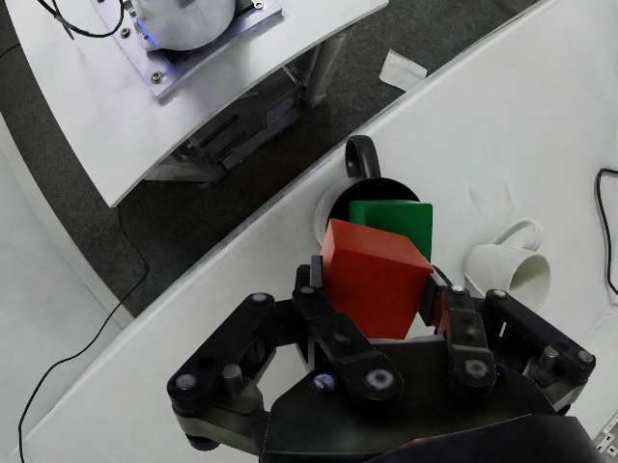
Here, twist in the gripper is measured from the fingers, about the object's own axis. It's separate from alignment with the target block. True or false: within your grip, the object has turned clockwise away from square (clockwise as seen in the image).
True
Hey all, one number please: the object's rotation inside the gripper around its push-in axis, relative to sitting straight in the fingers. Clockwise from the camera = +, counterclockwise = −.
13°
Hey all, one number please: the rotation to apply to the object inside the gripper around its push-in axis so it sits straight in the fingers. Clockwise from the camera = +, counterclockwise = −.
-13°
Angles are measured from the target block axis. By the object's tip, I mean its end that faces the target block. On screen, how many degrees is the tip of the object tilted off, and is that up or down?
9°, up
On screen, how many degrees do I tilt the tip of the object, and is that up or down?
9°, down
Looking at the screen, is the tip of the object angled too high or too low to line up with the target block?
Too high
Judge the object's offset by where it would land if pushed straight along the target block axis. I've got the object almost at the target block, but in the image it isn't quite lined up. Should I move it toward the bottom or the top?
top
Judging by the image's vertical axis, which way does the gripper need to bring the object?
Up
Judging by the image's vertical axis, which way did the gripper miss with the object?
Down
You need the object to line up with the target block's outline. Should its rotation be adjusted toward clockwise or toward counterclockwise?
It should be adjusted toward counterclockwise.
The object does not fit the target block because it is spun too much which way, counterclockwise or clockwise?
clockwise
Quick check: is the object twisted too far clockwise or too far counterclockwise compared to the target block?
clockwise
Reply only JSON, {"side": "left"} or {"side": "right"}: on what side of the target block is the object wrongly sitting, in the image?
{"side": "left"}
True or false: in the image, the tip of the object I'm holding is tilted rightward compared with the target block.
True
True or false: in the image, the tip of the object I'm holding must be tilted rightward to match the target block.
False
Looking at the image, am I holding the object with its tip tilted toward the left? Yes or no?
No
